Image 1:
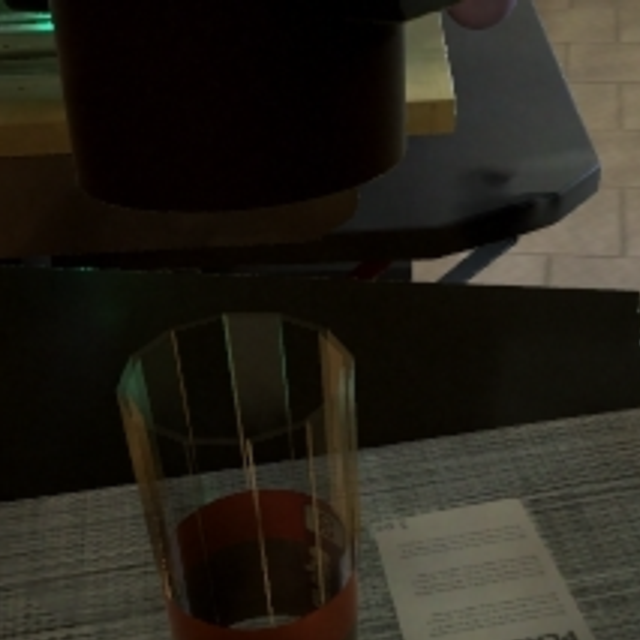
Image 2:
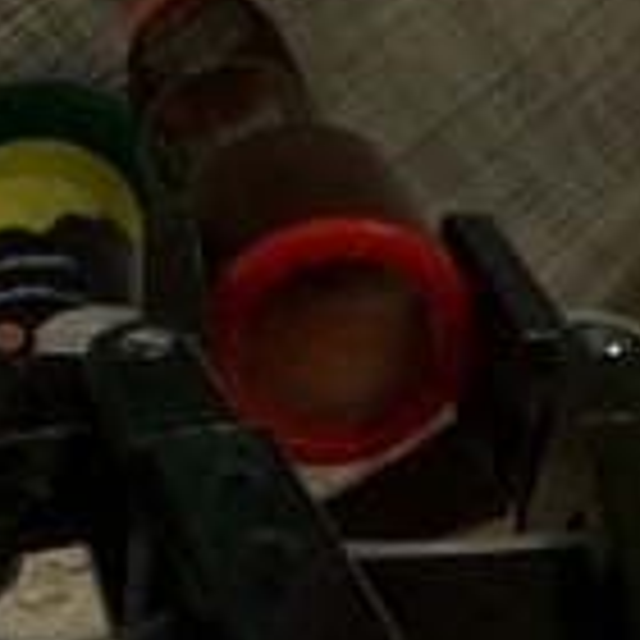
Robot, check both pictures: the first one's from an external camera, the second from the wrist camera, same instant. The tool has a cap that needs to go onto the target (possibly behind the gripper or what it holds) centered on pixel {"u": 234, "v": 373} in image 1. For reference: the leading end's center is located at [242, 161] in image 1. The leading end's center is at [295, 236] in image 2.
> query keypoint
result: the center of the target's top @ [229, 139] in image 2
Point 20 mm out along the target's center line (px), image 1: [217, 242]
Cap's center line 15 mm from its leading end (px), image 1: [226, 23]
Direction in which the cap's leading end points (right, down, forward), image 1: [0.07, 0.84, 0.53]
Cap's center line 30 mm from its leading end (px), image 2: [321, 332]
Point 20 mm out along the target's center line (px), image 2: [247, 195]
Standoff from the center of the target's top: 32 mm
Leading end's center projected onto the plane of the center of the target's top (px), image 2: [261, 143]
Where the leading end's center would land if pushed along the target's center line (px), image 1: [267, 386]
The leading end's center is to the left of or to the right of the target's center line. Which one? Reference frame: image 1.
Right
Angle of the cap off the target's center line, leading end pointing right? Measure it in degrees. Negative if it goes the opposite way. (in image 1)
0.0
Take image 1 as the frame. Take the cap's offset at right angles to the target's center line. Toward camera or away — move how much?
4 mm away from the camera.
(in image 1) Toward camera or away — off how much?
4 mm toward the camera.
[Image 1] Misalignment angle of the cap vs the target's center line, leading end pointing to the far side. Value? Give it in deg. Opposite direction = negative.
-7.9
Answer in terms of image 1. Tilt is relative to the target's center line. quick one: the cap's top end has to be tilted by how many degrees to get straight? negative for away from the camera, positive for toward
+7.9°
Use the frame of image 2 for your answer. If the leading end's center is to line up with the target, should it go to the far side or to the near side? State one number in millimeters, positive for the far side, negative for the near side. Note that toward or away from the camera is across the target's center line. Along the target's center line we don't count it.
-3
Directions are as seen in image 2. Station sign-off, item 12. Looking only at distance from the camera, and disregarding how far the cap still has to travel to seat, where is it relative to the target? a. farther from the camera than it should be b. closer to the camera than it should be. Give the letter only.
a
